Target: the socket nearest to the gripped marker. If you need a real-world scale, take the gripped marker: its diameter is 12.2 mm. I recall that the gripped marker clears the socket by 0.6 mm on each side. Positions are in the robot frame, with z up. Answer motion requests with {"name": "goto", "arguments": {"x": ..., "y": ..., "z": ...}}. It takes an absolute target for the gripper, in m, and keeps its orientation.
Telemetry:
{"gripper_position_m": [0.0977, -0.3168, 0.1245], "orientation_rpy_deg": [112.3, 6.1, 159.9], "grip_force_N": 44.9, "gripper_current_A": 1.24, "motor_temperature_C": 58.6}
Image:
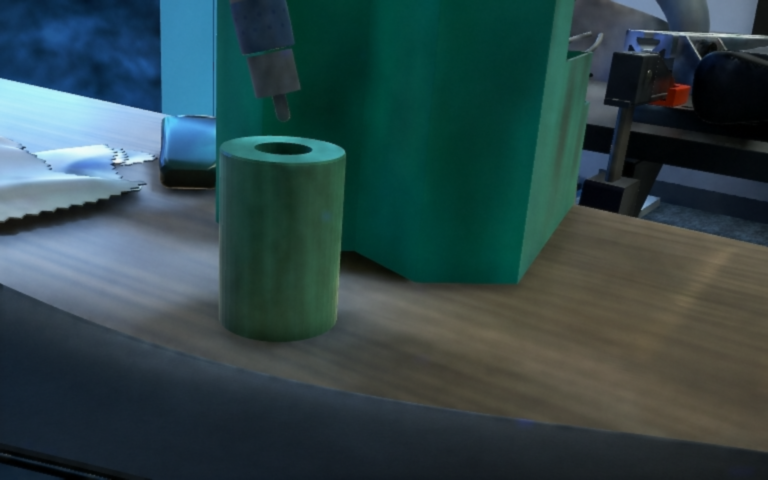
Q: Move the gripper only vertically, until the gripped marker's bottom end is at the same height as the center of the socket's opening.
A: {"name": "goto", "arguments": {"x": 0.0977, "y": -0.3168, "z": 0.1180}}
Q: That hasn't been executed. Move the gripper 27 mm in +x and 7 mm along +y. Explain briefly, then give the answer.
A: Now at [0.0977, -0.3168, 0.1245]
Move by [0.0270, 0.0070, 0.0000]
x: 0.0977 + 0.0270 = 0.1247
y: -0.3168 + 0.0070 = -0.3098
z: 0.1245 + 0.0000 = 0.1245
So: {"name": "goto", "arguments": {"x": 0.1247, "y": -0.3098, "z": 0.1245}}
